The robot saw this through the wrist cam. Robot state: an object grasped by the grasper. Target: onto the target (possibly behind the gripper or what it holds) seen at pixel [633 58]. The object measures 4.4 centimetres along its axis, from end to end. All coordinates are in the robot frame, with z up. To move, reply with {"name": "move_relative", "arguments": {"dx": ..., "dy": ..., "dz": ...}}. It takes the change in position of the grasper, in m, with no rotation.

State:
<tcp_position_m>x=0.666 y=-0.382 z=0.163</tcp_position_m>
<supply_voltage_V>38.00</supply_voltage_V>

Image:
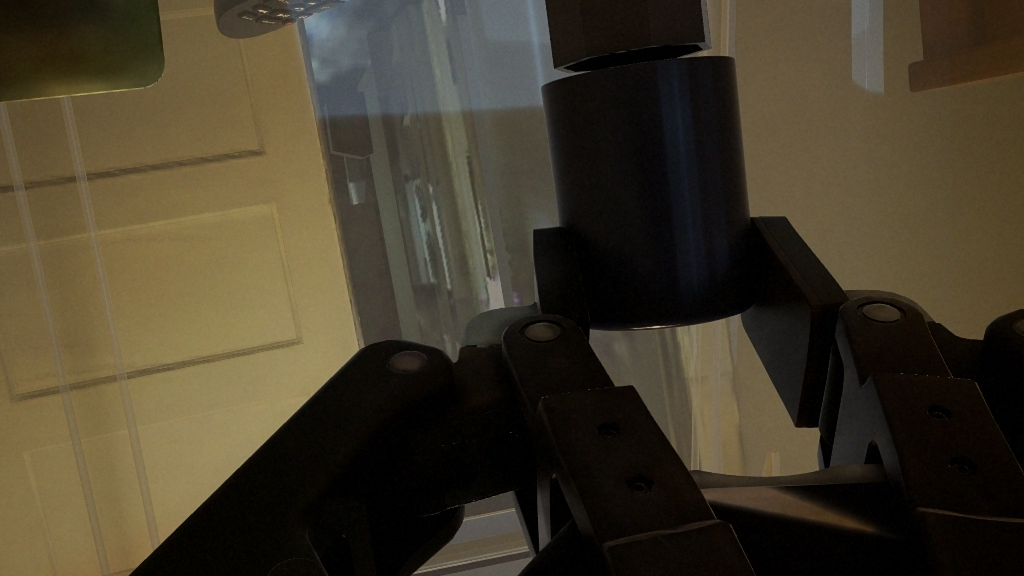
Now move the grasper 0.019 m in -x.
{"name": "move_relative", "arguments": {"dx": -0.019, "dy": 0.000, "dz": 0.000}}
